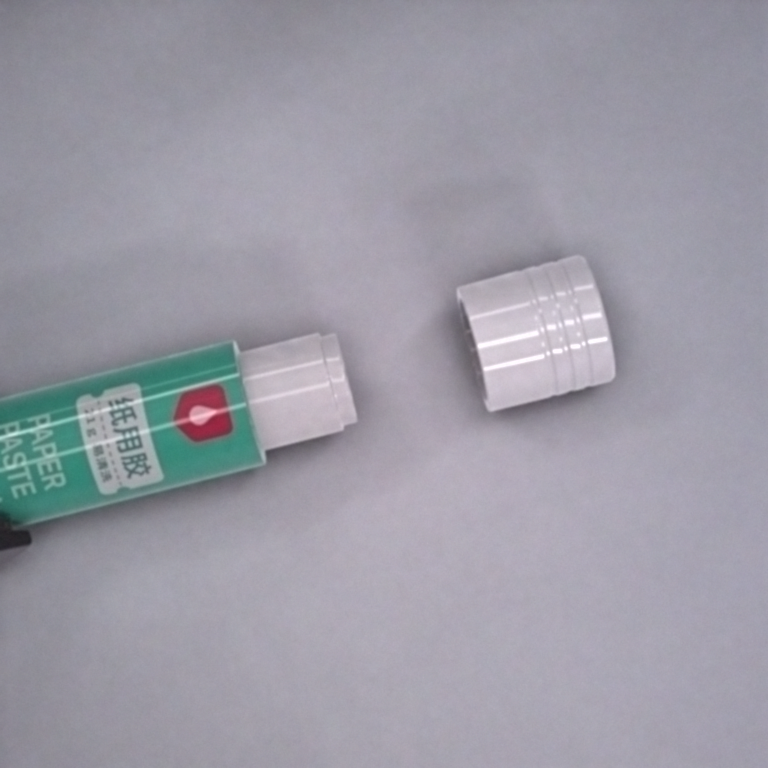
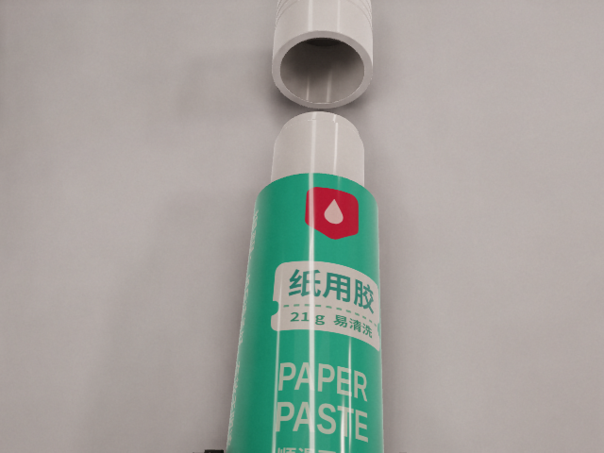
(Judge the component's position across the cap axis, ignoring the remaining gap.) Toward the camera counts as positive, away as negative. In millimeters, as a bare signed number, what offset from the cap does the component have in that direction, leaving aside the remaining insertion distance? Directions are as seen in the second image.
3

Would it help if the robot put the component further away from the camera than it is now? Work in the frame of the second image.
Yes
